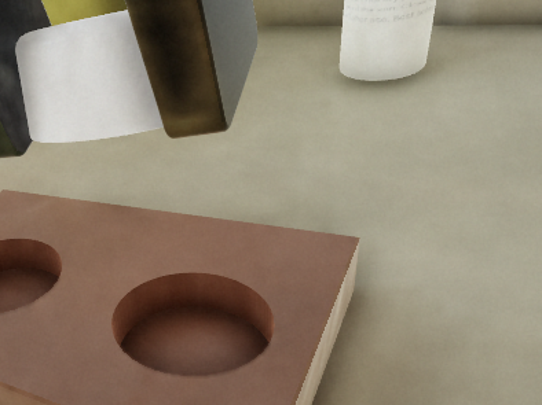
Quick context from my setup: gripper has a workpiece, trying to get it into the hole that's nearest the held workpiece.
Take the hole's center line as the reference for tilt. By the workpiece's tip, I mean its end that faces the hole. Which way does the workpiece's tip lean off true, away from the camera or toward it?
Toward

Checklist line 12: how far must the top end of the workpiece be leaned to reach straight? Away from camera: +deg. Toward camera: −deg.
-15.5°

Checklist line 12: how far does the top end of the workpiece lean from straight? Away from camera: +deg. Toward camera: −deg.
15.5°

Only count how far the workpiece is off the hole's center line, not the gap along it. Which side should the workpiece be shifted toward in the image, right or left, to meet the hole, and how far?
Right, 7 mm

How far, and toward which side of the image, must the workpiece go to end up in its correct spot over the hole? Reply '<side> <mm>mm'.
right 7mm

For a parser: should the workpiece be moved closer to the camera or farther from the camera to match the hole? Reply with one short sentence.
It should be moved closer to the camera.

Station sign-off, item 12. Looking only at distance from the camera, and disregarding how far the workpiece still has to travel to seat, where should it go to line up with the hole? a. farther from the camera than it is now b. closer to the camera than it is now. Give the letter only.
b
